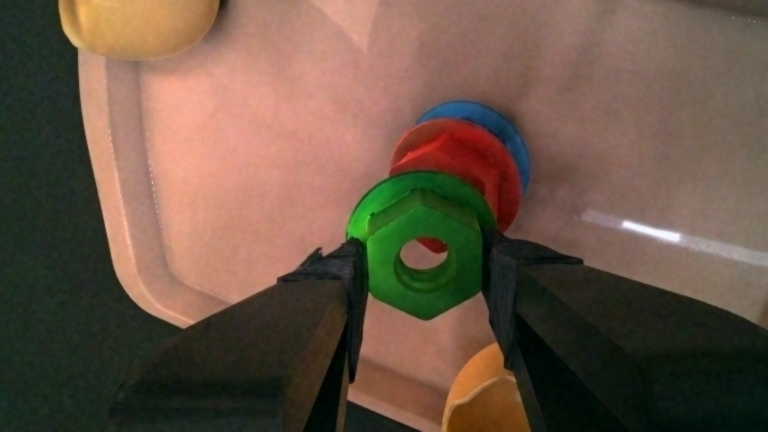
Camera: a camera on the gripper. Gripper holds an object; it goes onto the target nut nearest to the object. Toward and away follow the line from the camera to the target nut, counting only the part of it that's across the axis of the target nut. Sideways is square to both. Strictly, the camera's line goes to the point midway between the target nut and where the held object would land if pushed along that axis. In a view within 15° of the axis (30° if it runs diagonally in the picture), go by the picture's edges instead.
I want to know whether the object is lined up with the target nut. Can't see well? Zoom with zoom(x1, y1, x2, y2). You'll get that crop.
zoom(260, 70, 520, 330)
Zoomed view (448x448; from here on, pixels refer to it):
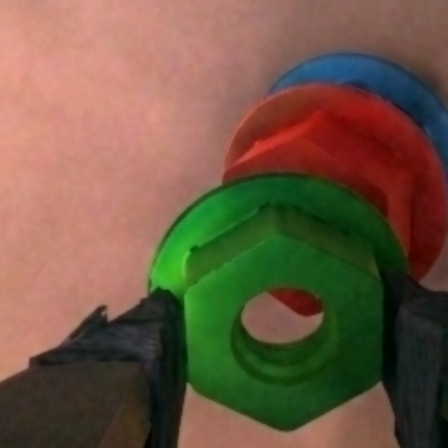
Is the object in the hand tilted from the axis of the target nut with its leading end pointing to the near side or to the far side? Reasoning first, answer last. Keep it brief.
Leading end at [278, 293]
10 mm back along its center line: [283, 326]
If it were straight, that would be at [247, 328]
The difference has a component of 20.6 px to the near side
At about 6.46 px/mm, that's 20.6 / 6.46 = 3.2 mm
Its tail end leans asin(3.2 / 10) = 19° that way, so its leading end points to the far side
Answer: Far side
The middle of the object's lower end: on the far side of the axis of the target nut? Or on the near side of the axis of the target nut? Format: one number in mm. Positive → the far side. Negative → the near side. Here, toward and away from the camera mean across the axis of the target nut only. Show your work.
Leading end at [278, 293], target nut at [301, 231]
Gap along the axis ≈ 8.4 mm
Pushed straight on, it lands at [302, 267]
Its miss has a component of 25.6 px to the far side
Scale that way ≈ 6.17 px/mm
Offset = 25.6 / 6.17 = 4.1 mm
Answer: 4.1
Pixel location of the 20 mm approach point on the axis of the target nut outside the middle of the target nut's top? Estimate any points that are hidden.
[240, 295]
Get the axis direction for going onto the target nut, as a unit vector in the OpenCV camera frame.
[0.43, -0.40, 0.81]
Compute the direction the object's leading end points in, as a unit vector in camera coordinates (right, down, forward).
[-0.01, -0.37, 0.93]
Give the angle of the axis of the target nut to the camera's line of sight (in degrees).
32
